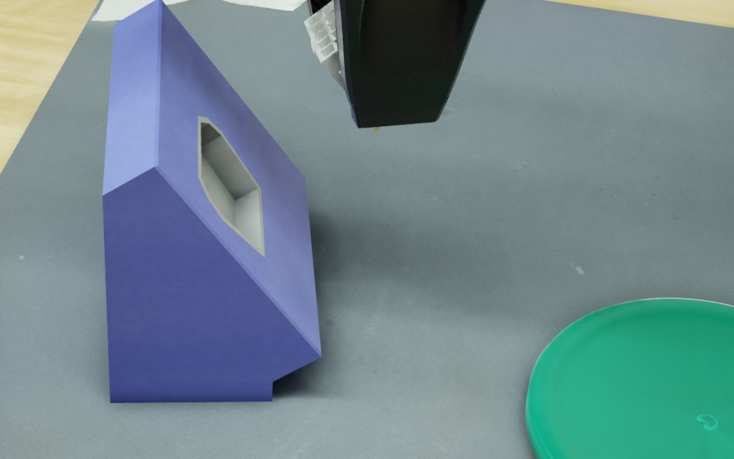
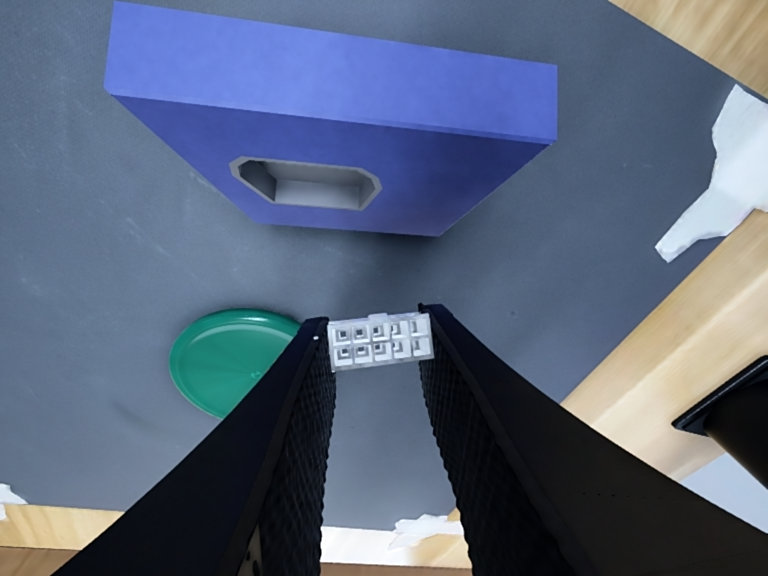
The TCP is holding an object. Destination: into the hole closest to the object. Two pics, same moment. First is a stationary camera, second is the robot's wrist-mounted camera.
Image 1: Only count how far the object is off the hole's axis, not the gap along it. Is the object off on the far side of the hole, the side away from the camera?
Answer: Yes

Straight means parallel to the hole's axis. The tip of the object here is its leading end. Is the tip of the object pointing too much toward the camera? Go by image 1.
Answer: Yes

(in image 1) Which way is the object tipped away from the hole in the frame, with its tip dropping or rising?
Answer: dropping

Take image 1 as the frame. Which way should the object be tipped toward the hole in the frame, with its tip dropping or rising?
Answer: rising

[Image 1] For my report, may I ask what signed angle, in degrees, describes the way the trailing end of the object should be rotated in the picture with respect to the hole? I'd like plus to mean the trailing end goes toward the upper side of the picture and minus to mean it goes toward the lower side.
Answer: -7°

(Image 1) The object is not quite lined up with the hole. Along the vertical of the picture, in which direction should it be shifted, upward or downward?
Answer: Downward

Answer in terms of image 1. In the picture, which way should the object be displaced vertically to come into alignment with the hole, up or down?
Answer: Down

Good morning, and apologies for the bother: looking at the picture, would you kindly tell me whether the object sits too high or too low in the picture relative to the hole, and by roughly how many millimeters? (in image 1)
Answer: Too high, by 10 mm
